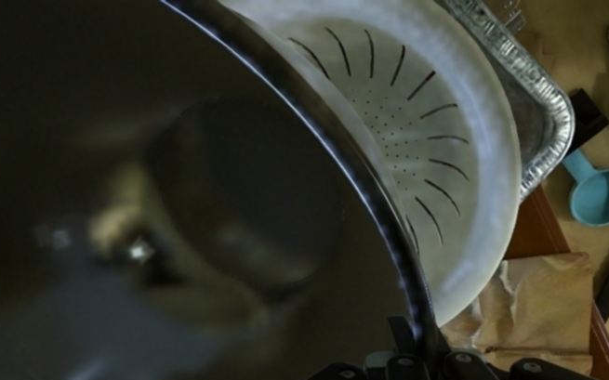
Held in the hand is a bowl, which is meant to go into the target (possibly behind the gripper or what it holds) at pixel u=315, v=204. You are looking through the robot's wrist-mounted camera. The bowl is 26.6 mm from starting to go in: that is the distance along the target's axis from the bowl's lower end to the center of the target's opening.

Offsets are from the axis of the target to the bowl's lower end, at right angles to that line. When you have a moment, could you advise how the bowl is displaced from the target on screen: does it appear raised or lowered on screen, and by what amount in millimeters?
Raised, 6.7 mm

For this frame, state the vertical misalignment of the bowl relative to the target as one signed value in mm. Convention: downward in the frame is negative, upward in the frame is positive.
+6.7 mm

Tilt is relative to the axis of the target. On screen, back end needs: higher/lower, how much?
Higher, 3°

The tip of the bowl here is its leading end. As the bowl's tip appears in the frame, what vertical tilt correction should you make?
Tip tilted down
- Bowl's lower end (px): [248, 203]
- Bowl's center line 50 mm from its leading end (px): [211, 237]
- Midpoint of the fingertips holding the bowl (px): [408, 336]
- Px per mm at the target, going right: 1.4
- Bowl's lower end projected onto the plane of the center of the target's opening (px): [264, 190]
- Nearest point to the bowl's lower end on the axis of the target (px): [304, 217]
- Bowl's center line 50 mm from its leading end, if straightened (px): [210, 232]
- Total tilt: 3°
